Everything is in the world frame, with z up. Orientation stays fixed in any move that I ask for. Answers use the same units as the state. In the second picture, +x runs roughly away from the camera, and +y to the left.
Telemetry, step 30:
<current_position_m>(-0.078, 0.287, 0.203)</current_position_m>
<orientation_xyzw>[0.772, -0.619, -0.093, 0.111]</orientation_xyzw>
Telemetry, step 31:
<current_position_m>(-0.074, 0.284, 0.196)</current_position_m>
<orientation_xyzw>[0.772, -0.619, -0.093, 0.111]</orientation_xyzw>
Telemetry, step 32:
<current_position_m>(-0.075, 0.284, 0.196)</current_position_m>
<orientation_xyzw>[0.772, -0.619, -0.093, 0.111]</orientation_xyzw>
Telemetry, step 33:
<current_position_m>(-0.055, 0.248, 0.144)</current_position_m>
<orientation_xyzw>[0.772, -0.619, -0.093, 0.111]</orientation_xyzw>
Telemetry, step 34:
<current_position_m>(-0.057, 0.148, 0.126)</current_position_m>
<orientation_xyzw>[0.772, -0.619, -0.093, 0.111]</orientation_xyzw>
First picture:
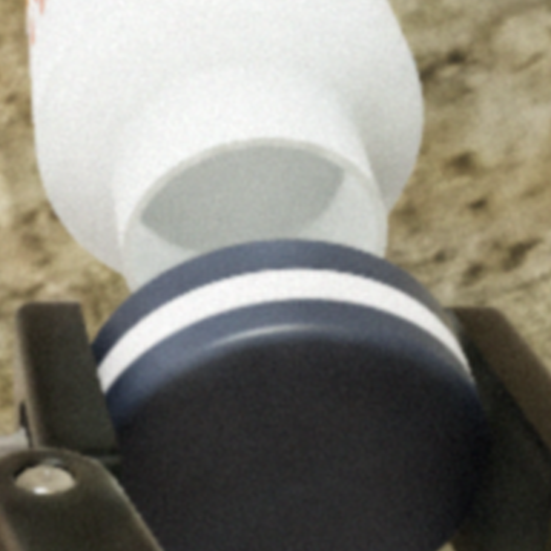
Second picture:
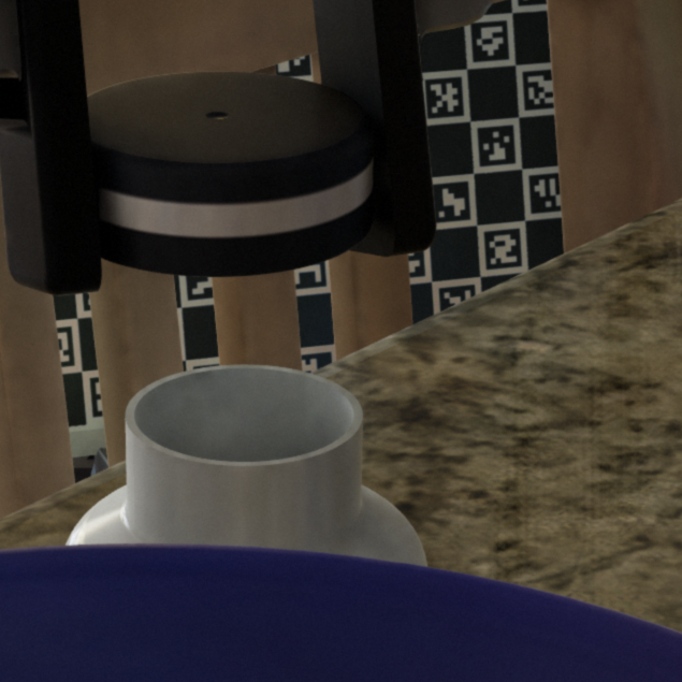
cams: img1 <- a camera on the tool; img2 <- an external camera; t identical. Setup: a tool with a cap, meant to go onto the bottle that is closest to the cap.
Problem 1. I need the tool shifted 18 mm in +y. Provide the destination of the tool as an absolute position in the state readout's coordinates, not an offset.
(-0.057, 0.166, 0.126)
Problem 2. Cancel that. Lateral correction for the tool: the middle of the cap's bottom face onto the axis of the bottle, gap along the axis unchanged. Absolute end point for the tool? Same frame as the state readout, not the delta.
(-0.058, 0.145, 0.126)
